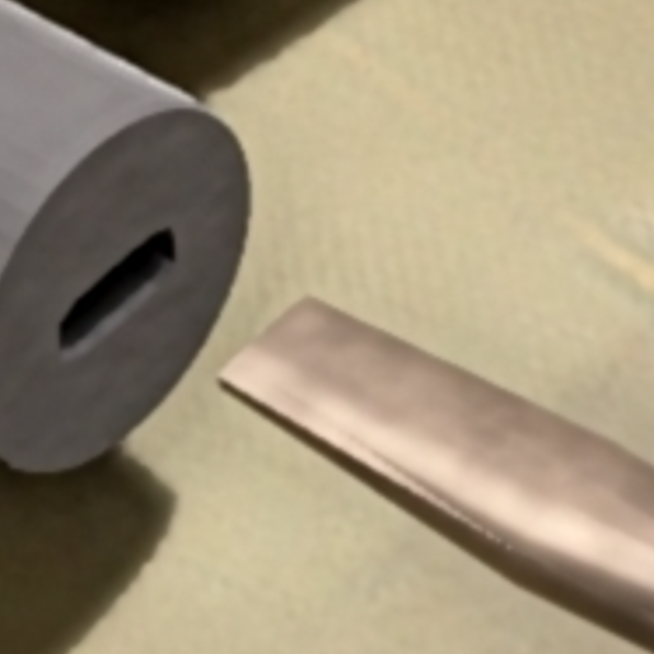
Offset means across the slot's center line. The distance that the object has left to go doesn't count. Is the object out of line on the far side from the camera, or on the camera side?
On the camera side, 1.2 mm.
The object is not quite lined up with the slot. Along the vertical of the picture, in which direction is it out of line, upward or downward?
Upward
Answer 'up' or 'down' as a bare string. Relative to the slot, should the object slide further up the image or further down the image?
down
